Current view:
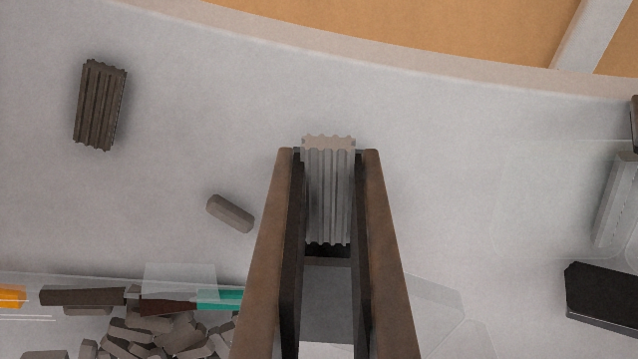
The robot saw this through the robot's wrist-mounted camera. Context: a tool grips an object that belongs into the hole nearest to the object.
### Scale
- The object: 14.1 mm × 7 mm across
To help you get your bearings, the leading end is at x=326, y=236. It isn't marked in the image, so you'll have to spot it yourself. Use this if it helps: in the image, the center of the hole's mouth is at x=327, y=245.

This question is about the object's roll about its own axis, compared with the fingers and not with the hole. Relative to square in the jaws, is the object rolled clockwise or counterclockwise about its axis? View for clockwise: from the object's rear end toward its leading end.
clockwise
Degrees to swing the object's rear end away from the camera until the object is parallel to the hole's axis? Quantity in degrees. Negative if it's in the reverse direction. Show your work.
Leading end at x=326, y=236
30 mm back along its center line: x=327, y=160
If it were straight, that would be at x=326, y=155
The difference has a component of 4.9 px toward the camera
At about 2.18 px/mm, that's 4.9 / 2.18 = 2.2 mm
Its rear end leans asin(2.2 / 30) = 4° that way, so its leading end points away from the camera
=> 4
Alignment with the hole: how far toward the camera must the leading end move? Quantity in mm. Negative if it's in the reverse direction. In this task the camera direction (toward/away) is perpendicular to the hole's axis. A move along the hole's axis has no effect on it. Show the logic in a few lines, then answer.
Leading end at x=326, y=236, hole at x=327, y=245
Gap along the axis ≈ 7.3 mm
Pushed straight in, it lands at x=326, y=253
Its miss has a component of 7.8 px toward the camera
Scale that way ≈ 2.28 px/mm
Offset = 7.8 / 2.28 = 3.4 mm
=> -3.4
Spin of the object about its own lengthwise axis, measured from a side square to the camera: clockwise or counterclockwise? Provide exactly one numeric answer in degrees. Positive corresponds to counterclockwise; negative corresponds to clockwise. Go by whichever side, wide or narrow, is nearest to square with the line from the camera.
-3
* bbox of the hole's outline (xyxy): [298, 233, 354, 258]
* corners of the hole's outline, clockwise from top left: x=301, y=233, x=354, y=236, x=353, y=258, x=298, y=255
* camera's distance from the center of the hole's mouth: 17.3 cm
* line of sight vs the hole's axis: 45 degrees
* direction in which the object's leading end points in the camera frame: [0.00, 0.74, 0.67]
